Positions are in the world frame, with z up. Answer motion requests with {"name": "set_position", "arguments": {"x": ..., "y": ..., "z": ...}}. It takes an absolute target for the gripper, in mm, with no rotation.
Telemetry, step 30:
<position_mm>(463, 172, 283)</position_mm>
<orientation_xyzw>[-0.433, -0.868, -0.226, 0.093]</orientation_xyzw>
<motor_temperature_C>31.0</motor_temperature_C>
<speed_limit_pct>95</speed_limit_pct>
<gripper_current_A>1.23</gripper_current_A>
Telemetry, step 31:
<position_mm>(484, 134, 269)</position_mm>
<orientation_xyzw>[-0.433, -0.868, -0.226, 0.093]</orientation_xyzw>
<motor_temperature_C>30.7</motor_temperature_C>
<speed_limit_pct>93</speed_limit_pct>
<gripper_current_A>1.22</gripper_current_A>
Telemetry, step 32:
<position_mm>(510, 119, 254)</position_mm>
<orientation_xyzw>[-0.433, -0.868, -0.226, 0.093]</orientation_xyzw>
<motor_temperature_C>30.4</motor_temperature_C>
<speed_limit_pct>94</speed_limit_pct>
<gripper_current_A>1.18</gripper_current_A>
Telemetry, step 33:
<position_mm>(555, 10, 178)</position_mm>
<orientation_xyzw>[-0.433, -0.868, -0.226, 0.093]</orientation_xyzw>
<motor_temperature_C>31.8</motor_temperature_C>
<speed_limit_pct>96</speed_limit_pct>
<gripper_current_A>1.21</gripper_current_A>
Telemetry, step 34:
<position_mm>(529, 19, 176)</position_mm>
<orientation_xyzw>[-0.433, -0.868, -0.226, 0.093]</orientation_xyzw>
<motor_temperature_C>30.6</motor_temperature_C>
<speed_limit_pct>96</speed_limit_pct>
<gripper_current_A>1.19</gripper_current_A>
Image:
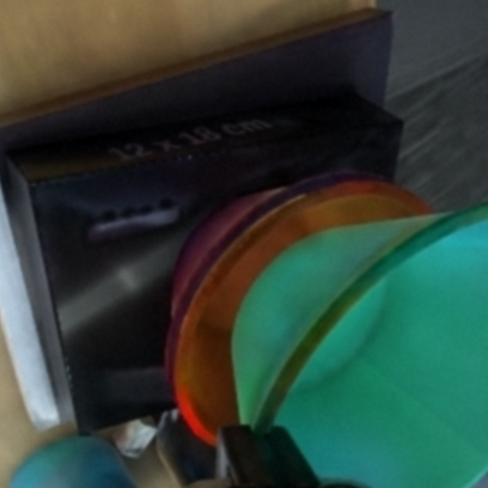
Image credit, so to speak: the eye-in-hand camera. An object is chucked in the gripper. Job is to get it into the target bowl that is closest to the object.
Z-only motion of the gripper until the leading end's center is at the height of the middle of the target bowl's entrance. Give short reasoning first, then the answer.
Now at (529, 19, 176)
Move by (0, 0, -13)
x: 529 + 0 = 529
y: 19 + 0 = 19
z: 176 - 13 = 163
Answer: {"name": "set_position", "arguments": {"x": 529, "y": 19, "z": 163}}
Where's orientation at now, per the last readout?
[-0.433, -0.868, -0.226, 0.093]
